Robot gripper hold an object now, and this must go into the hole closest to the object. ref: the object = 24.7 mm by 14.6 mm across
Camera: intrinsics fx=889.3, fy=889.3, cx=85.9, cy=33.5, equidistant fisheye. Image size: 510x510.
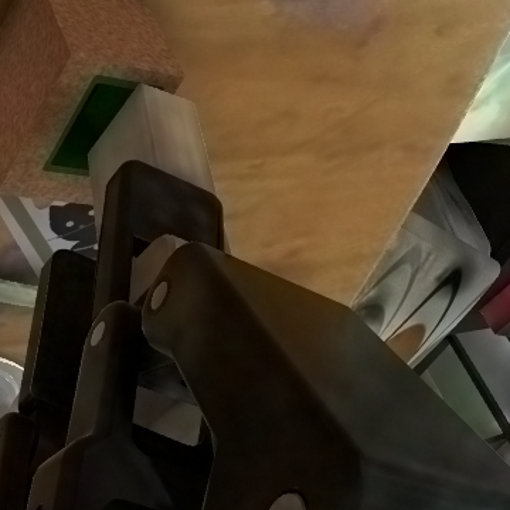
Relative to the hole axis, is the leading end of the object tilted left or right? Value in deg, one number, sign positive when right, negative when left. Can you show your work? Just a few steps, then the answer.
Leading end at [139, 128]
50 mm back along its center line: [171, 307]
If it were straight, that would be at [219, 302]
The difference has a component of 45.9 px left
At about 5.24 px/mm, that's 45.9 / 5.24 = 8.8 mm
Its back end leans asin(8.8 / 50) = 10° that way, so its leading end points right
Answer: 10
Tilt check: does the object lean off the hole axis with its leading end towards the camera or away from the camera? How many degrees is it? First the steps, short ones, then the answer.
If it were straight, the object would be seen about 48° from end-on
It's seen about 44° from end-on
Its back end leans 48 - 44 = 4° towards the camera, so its leading end points away from the camera
Answer: Away, 4°
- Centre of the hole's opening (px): [102, 129]
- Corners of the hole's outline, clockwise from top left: [96, 82], [156, 93], [107, 172], [49, 164]
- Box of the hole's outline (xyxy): [49, 82, 156, 172]
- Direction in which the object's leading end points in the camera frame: [-0.08, -0.60, 0.79]
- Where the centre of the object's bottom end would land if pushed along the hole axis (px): [134, 116]
